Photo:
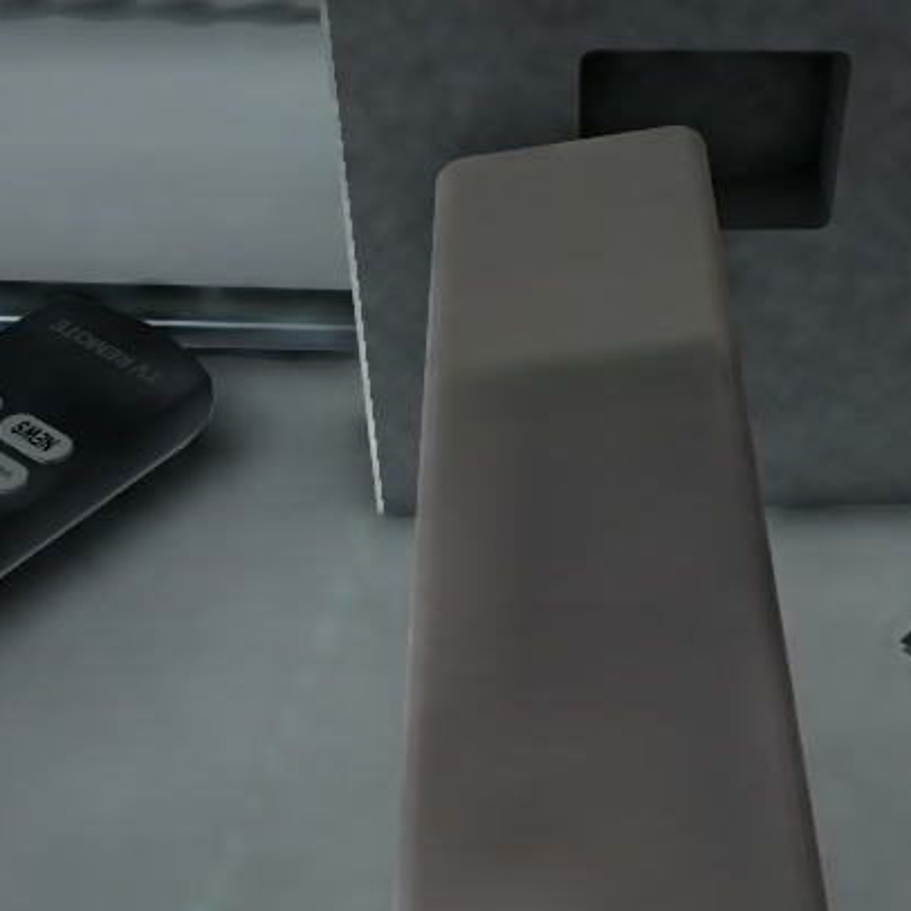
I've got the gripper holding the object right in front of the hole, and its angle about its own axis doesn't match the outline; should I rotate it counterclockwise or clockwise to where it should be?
Rotate it 10° clockwise.

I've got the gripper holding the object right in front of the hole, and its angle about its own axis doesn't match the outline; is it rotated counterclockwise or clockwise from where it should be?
It's rotated 10° counterclockwise from where it should be.

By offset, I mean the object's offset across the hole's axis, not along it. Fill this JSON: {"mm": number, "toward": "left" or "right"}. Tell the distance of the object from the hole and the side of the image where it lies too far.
{"mm": 17.9, "toward": "left"}

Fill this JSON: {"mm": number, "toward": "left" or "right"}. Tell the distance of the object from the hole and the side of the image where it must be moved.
{"mm": 17.9, "toward": "right"}

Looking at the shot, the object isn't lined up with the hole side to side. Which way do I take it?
Right

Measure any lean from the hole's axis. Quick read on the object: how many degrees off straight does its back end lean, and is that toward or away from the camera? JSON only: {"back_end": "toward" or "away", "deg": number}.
{"back_end": "toward", "deg": 2}

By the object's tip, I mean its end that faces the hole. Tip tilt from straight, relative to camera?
2° away from the camera.

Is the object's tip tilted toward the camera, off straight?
No.
